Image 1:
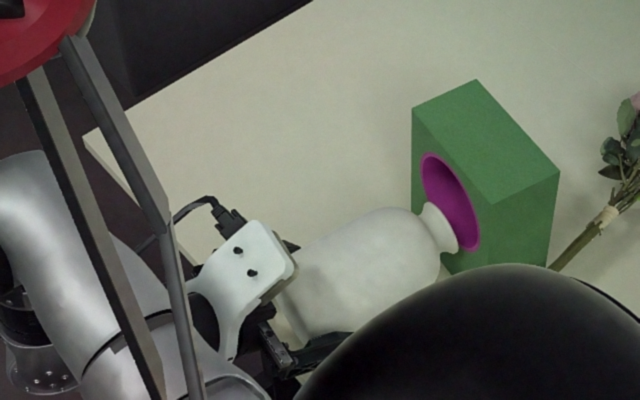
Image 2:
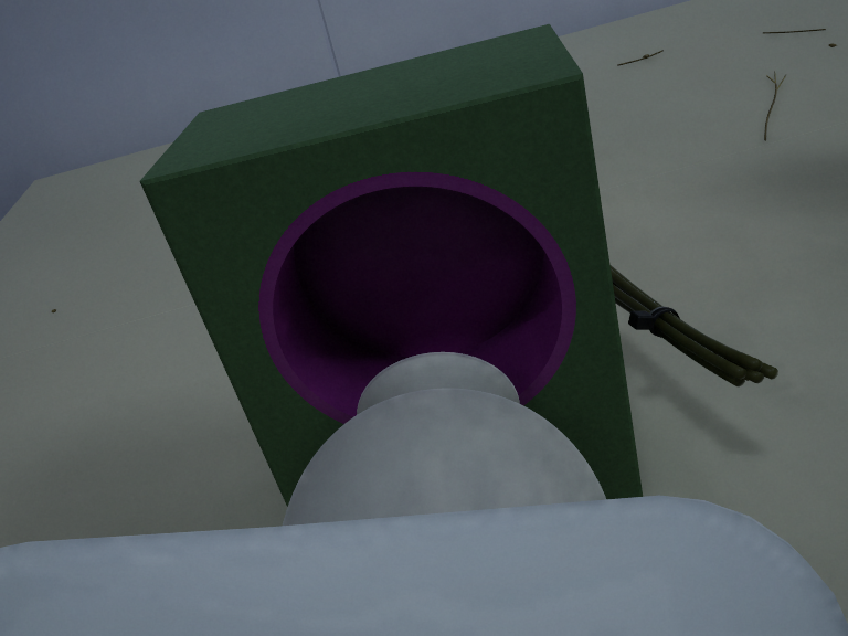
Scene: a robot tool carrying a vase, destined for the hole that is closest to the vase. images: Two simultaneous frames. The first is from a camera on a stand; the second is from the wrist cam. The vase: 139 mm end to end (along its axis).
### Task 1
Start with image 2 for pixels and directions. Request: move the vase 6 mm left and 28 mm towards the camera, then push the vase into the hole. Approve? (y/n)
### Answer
No. Swing the vase's back end 5 degrees towards the camera, pivoting on its leading end. Then make that move, and push it straight in.
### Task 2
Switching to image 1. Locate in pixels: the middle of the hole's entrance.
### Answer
(449, 202)
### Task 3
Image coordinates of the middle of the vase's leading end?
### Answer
(442, 227)
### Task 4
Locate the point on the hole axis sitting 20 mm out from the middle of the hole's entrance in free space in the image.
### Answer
(427, 213)
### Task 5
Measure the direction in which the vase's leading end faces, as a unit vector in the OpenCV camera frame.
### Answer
[0.86, -0.47, 0.19]
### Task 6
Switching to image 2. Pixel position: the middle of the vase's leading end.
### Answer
(438, 414)
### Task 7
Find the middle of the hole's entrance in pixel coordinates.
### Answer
(417, 319)
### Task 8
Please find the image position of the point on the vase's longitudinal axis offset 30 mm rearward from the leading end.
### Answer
(443, 496)
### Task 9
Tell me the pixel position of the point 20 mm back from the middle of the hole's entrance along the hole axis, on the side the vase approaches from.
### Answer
(416, 361)
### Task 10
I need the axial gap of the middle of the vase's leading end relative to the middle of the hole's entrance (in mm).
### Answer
5 mm
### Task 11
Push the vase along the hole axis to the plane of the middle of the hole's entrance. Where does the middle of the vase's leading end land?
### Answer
(438, 404)
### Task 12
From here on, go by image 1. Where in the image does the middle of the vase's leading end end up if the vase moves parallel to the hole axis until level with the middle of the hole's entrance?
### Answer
(447, 224)
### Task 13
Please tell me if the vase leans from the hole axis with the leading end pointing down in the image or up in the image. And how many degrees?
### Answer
Up, 3 degrees
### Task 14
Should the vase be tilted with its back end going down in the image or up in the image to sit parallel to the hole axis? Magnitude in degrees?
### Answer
Up, 3 degrees
